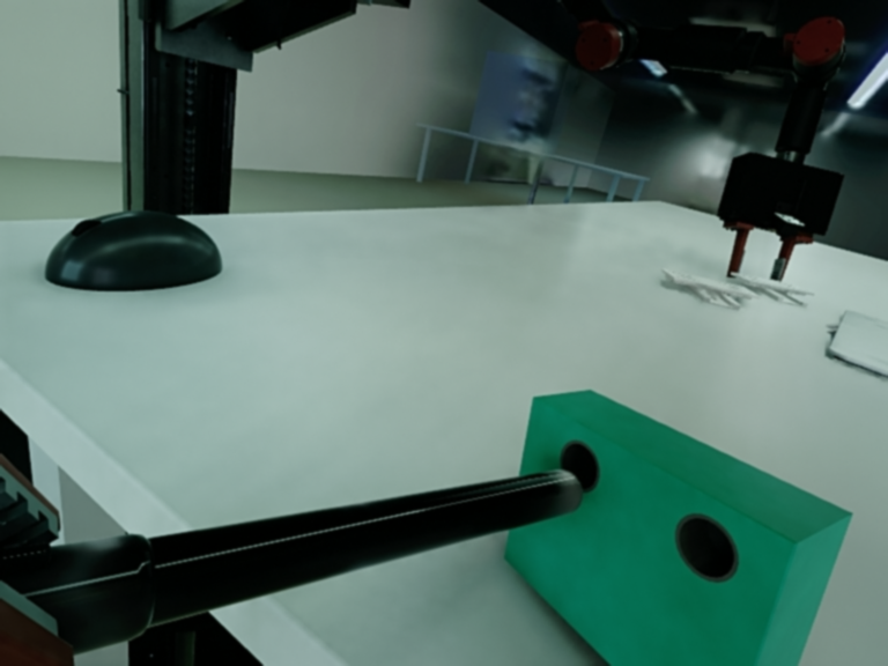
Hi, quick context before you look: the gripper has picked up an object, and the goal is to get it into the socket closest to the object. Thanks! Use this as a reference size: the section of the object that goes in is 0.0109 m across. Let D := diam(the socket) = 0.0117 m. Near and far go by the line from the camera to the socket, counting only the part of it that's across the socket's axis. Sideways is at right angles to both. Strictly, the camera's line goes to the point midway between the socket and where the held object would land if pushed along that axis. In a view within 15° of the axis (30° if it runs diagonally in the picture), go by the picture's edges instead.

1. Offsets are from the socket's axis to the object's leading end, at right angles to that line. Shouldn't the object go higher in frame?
Yes

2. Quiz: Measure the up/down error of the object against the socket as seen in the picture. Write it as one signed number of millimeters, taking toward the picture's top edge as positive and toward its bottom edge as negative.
-5.1 mm

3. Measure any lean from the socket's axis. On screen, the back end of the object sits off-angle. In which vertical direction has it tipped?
Up

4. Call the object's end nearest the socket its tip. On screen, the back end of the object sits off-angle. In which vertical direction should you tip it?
Down

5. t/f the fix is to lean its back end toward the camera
false

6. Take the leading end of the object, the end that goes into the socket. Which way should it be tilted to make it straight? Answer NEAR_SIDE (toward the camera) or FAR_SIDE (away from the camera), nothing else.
NEAR_SIDE
